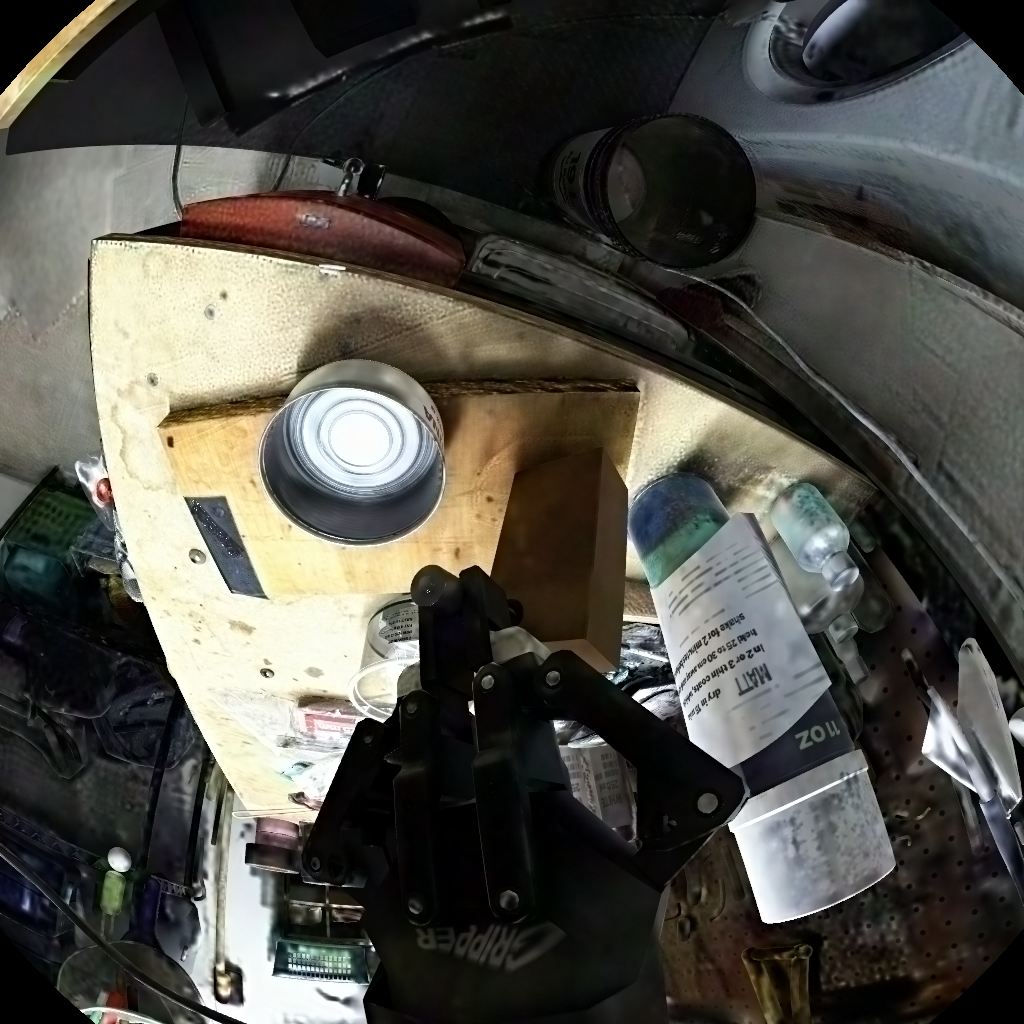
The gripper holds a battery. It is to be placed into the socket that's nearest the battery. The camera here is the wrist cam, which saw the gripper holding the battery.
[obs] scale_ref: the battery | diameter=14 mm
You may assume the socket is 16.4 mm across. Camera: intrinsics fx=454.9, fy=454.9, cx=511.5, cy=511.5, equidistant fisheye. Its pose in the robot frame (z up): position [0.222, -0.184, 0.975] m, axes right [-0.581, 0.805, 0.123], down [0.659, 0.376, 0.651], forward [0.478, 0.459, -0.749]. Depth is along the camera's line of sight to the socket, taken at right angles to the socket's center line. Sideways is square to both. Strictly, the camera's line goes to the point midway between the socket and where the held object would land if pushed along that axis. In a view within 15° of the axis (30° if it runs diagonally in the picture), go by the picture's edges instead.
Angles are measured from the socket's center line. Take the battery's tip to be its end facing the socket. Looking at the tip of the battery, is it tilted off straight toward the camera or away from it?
Away

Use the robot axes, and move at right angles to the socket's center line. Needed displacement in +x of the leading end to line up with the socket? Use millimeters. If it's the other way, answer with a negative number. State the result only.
1

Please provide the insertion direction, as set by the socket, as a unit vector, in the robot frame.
[0.38, 0.93, 0.00]

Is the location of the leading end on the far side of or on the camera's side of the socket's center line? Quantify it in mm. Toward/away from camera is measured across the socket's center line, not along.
6 mm to the camera's side

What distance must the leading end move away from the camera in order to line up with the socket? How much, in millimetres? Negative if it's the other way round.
6

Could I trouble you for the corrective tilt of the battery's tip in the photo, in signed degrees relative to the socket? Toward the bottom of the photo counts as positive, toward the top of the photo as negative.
+6.0°

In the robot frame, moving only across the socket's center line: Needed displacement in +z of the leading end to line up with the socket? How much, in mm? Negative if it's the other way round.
-7
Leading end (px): (502, 624)
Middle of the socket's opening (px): (506, 616)
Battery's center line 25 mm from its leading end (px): (468, 606)

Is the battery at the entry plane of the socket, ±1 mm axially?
No
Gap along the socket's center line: 5 mm
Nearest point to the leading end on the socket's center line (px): (499, 610)
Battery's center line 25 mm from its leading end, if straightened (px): (464, 593)
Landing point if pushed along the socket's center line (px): (509, 630)
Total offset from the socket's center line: 7 mm
